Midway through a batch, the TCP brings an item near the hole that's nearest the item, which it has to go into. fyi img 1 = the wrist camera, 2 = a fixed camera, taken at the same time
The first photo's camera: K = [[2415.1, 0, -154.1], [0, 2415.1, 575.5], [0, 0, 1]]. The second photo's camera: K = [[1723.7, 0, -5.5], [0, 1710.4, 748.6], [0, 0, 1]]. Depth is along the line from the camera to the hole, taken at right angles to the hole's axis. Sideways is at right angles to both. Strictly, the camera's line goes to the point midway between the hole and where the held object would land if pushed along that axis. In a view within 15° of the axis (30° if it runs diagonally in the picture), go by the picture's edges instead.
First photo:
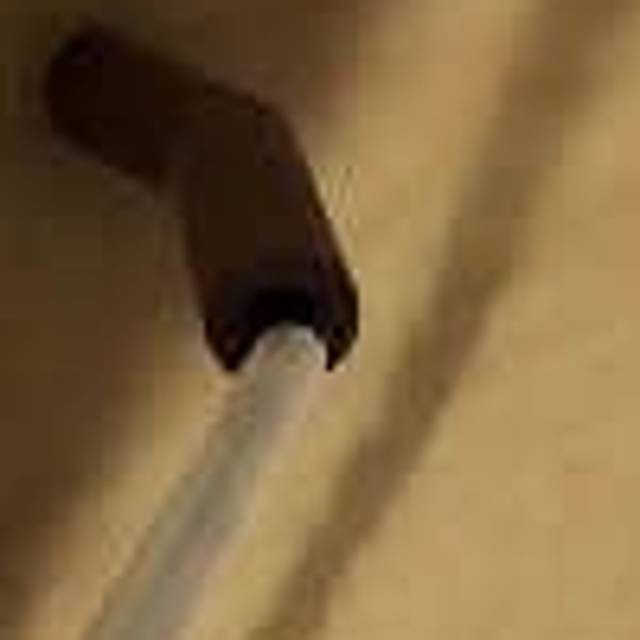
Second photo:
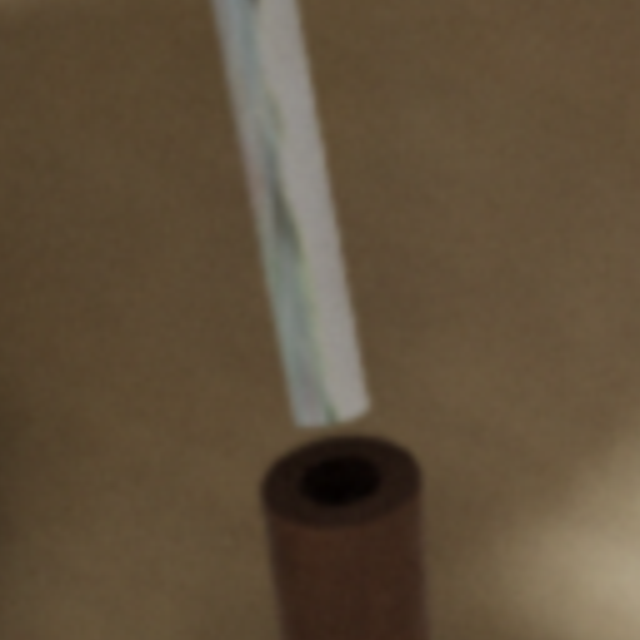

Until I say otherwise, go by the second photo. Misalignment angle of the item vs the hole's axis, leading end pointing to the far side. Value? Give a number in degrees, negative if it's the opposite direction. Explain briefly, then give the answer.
If it were straight, the item would be seen about 56° from end-on
It's seen about 76° from end-on
Its tail end leans 76 - 56 = 20° to the far side, so its leading end points to the near side
Final answer: -20
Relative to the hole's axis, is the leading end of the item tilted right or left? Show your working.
Leading end at (331, 414)
20 mm back along its center line: (283, 158)
If it were straight, that would be at (308, 180)
The difference has a component of 24.0 px left
At about 14.05 px/mm, that's 24.0 / 14.05 = 1.7 mm
Its tail end leans asin(1.7 / 20) = 5° that way, so its leading end points right
Final answer: Right
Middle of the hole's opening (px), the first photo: (282, 321)
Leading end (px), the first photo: (291, 357)
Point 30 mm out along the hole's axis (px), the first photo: (340, 501)
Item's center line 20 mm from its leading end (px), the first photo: (241, 447)
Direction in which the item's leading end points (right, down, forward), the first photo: [0.34, -0.41, 0.85]
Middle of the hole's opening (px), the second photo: (340, 480)
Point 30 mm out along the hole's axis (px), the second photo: (307, 133)
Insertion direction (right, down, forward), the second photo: [0.21, 0.71, 0.67]
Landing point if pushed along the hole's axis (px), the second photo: (337, 480)
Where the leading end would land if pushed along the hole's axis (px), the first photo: (280, 323)
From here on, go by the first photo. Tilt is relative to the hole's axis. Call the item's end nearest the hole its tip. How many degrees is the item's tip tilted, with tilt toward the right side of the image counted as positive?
16°
